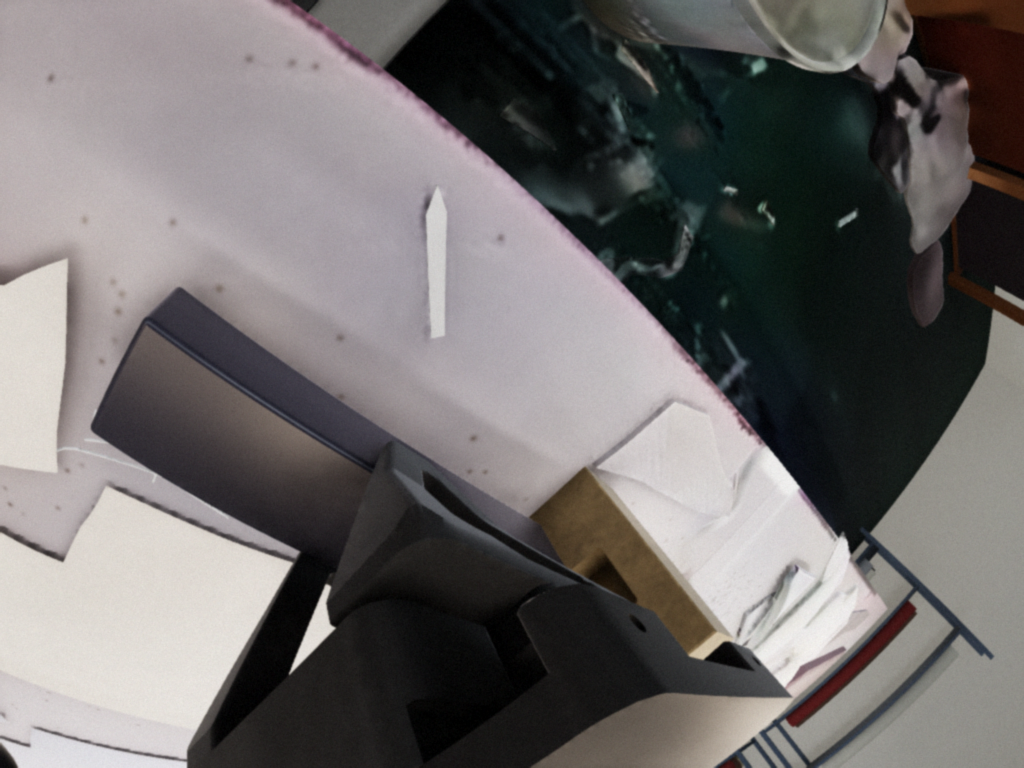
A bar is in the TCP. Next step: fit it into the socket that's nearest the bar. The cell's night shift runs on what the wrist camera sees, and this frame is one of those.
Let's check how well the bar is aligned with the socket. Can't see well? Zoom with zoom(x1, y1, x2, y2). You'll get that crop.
zoom(180, 168, 780, 768)
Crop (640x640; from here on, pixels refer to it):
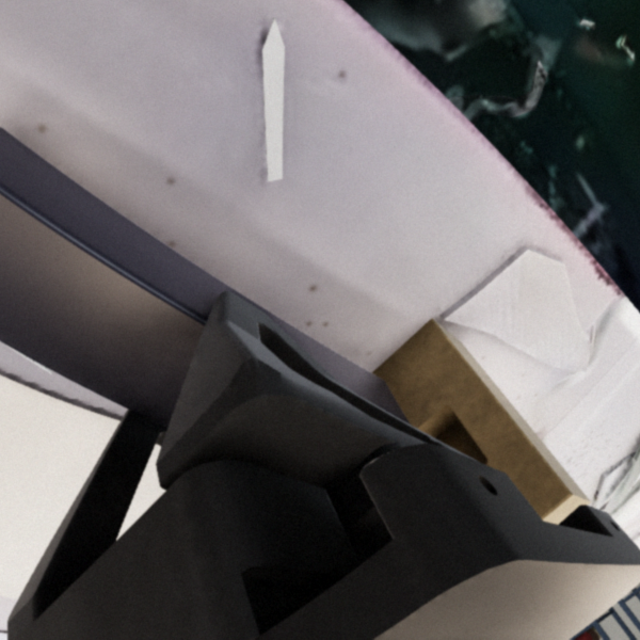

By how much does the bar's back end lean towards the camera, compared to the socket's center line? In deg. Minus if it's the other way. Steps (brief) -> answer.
If it were straight, the bar would be seen about 38° from end-on
It's seen about 45° from end-on
Its back end leans 45 - 38 = 7° farther from the camera, so its leading end points closer to the camera
Answer: -7

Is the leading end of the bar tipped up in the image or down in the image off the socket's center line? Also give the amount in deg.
Down, 1°

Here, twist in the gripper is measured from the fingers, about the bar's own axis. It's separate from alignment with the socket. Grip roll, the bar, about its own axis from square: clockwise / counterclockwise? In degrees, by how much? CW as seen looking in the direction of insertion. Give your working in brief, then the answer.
Across its leading end, its midline runs from [331, 466] to [400, 404]
Square in the fingers, that would run from [332, 468] to [399, 403]
So it's rolled about 2° clockwise
Answer: Clockwise, 2°

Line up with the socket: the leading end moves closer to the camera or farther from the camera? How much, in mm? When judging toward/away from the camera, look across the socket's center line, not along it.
Closer, 19.4 mm

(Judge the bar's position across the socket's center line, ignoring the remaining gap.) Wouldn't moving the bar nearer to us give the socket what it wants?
Yes

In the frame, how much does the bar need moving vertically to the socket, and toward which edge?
0.7 mm, toward the bottom edge

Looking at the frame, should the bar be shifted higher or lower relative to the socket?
Lower

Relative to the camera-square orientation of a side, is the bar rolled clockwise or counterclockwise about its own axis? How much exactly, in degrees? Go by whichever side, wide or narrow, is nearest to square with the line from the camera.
Clockwise, 31°

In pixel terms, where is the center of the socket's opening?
[428, 464]

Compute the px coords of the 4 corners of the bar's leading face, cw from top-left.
[320, 440], [385, 379], [416, 432], [343, 495]

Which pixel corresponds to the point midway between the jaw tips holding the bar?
[198, 353]

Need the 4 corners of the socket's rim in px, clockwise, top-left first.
[373, 464], [447, 402], [489, 461], [407, 525]

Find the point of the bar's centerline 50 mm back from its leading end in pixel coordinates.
[252, 384]

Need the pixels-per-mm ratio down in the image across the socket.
2.9

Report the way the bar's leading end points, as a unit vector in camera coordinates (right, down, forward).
[0.65, 0.54, 0.53]

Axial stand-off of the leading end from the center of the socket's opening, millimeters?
13.4 mm

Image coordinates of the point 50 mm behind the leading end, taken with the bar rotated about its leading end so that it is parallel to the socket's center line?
[261, 391]

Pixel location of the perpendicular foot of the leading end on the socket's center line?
[408, 456]

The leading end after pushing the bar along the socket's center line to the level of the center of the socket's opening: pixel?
[386, 445]
